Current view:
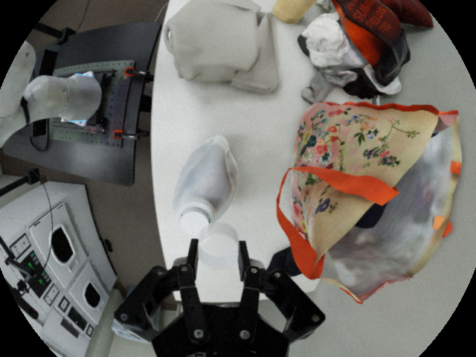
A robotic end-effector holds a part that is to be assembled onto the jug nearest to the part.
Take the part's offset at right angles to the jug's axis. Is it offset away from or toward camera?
Toward

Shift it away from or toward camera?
Away

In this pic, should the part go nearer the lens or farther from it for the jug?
Farther

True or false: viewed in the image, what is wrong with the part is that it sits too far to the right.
True

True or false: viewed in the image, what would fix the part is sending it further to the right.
False

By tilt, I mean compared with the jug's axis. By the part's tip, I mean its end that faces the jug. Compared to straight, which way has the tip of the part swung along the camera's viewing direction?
Away from the camera

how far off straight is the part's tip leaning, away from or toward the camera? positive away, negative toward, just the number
+9.6°

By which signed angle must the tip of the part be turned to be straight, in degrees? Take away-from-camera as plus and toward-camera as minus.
-9.6°
